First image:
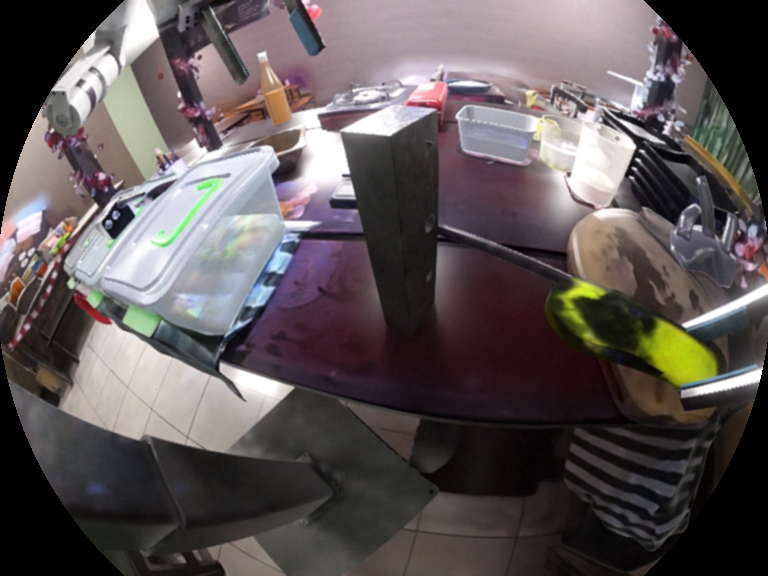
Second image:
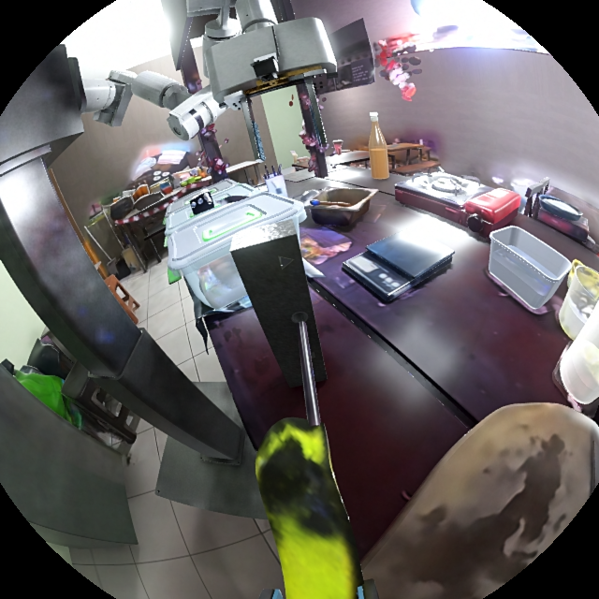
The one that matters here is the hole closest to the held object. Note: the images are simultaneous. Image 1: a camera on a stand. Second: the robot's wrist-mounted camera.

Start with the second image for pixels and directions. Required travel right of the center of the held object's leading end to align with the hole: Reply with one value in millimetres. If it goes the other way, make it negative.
-0.2
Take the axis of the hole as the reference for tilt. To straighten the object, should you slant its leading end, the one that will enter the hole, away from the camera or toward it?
toward
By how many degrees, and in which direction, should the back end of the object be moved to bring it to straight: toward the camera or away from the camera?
3°, away from the camera
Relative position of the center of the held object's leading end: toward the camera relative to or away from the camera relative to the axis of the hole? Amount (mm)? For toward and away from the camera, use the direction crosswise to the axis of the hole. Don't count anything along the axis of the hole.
away, 2.0 mm
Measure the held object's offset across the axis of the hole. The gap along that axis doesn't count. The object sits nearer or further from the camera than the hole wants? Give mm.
Further, 2.0 mm.
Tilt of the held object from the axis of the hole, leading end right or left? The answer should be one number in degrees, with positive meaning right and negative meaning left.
1
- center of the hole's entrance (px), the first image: (430, 223)
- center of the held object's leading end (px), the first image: (438, 229)
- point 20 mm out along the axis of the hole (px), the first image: (456, 233)
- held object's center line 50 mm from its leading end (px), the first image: (508, 254)
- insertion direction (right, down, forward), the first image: [-0.82, -0.40, 0.42]
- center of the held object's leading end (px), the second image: (301, 324)
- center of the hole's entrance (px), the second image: (299, 317)
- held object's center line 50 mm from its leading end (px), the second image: (309, 372)
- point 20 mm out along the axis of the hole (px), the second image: (303, 334)
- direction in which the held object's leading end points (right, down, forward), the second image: [-0.11, -0.60, 0.79]
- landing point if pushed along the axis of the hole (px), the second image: (300, 319)
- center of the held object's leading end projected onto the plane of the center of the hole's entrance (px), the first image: (430, 225)
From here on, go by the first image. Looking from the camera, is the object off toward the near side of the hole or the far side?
Far side
